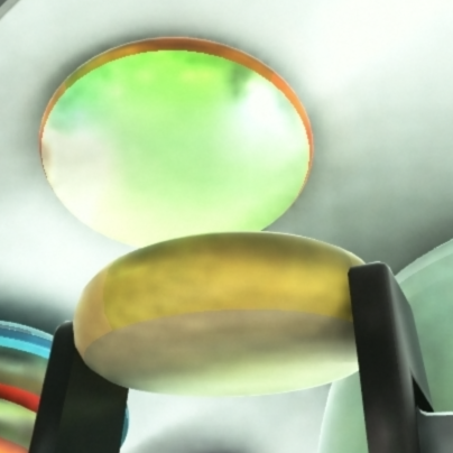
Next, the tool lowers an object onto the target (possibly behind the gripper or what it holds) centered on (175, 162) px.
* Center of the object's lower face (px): (229, 278)
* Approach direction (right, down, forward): [-0.01, -0.55, 0.83]
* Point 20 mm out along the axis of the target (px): (171, 215)
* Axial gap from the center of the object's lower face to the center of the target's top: 3.97 cm
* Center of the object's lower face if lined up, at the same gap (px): (166, 279)
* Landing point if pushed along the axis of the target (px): (226, 162)
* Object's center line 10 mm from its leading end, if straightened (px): (230, 316)

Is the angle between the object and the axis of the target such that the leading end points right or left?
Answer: Left

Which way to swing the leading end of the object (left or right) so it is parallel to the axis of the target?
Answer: Right

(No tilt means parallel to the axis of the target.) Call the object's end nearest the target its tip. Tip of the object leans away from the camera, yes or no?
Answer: No
